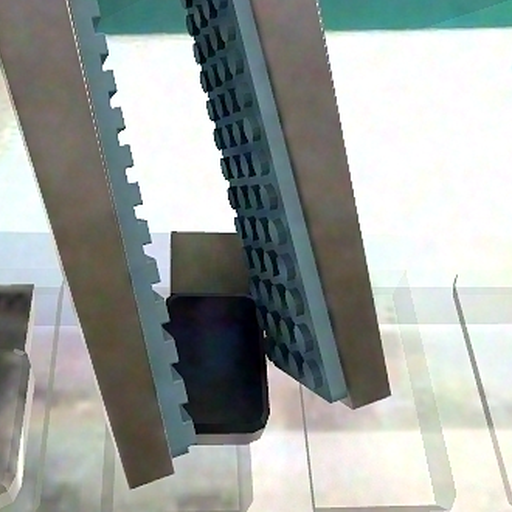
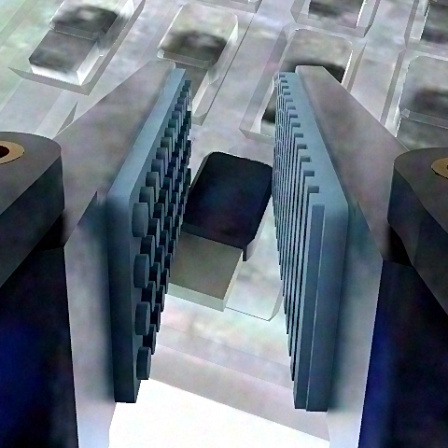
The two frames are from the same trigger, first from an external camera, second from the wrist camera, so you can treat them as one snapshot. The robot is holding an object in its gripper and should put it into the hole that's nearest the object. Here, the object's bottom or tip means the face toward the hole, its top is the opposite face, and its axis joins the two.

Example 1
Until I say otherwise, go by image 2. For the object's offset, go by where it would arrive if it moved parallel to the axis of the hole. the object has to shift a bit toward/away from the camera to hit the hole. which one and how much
away, 3.6 mm
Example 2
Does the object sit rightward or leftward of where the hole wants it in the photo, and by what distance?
Leftward, 6.0 mm
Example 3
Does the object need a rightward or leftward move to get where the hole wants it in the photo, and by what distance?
Rightward, 6.0 mm
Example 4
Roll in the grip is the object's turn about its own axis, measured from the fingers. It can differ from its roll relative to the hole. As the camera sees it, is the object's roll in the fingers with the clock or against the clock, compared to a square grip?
with the clock
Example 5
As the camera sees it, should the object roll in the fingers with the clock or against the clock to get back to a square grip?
against the clock
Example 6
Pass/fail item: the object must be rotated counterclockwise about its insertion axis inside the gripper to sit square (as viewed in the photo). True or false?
True
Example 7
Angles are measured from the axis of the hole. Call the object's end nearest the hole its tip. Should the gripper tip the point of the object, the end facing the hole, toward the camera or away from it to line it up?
Away from it
